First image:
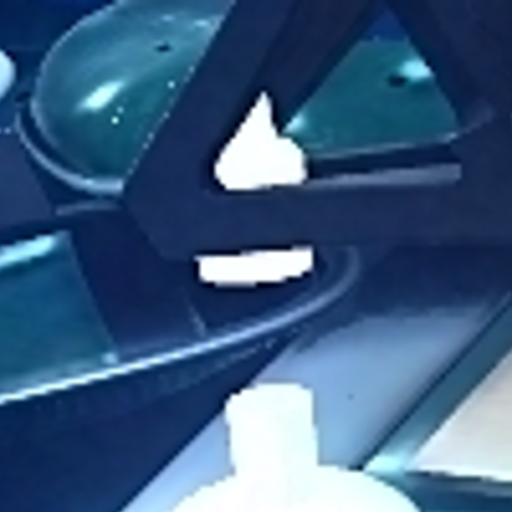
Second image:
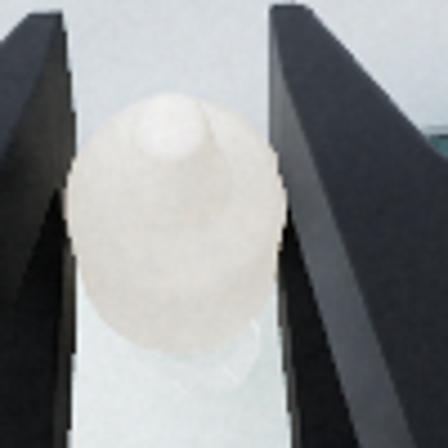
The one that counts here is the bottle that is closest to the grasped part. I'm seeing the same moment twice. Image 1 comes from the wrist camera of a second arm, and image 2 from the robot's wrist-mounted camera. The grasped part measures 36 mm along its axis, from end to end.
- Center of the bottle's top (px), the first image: x=268, y=399
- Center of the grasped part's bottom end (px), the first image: x=255, y=268
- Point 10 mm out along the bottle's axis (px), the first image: x=261, y=344
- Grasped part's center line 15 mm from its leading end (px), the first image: x=247, y=180
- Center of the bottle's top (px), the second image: x=184, y=313
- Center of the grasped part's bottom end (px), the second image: x=178, y=255
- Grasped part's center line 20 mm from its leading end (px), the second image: x=168, y=189
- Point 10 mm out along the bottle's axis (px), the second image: x=171, y=294
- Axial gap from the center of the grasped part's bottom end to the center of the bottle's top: 22.4 mm
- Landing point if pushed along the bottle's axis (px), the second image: x=206, y=304
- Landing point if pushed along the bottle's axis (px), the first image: x=269, y=394

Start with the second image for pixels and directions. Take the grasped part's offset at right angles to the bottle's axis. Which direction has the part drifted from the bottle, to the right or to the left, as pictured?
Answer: It has drifted to the right.

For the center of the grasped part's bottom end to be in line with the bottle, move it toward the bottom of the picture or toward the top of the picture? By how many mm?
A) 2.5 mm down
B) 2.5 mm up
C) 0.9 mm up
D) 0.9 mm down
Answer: D

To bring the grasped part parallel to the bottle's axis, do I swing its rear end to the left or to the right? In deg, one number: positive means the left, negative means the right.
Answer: 5

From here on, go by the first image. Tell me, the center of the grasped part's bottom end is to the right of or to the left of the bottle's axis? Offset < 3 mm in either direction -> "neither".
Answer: neither

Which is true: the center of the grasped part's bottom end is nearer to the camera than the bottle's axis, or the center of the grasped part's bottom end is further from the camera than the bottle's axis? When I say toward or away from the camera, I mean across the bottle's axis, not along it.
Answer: Further
